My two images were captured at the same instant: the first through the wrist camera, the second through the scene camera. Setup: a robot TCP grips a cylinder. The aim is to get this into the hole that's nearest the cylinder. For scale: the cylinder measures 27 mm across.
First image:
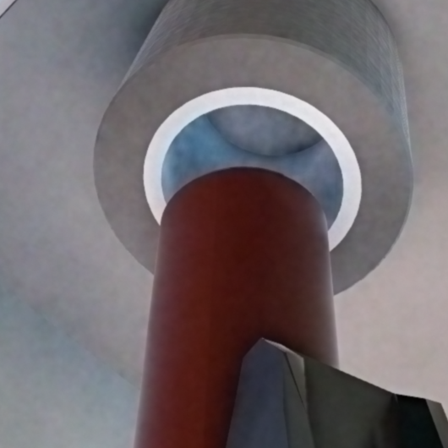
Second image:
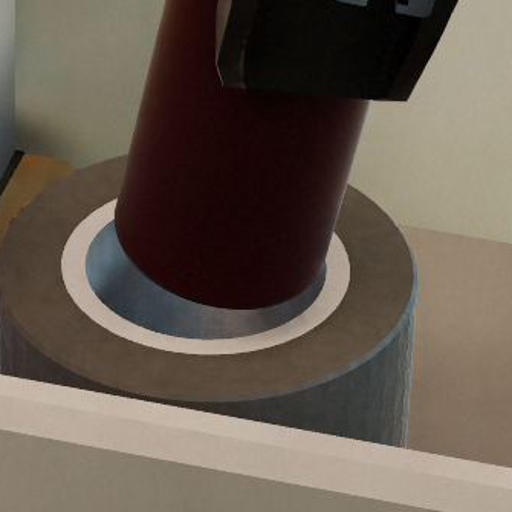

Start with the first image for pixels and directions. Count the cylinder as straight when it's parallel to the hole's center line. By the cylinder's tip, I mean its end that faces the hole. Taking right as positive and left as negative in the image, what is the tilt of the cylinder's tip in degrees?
-7.2°

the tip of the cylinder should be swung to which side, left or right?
right

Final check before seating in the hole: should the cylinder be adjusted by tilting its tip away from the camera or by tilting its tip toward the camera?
It should be adjusted by tilting its tip 8.2° away from the camera.

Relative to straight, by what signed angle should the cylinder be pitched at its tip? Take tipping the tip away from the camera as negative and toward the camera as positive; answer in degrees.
-8.2°

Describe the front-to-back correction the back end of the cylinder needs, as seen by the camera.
Leaning toward the camera

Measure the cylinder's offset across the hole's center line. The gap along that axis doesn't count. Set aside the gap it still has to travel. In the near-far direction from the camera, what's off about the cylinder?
It's too far from the camera.

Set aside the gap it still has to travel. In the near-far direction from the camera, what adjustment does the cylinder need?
Move it nearer the camera.

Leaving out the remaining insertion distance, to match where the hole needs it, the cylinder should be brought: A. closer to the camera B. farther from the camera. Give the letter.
A
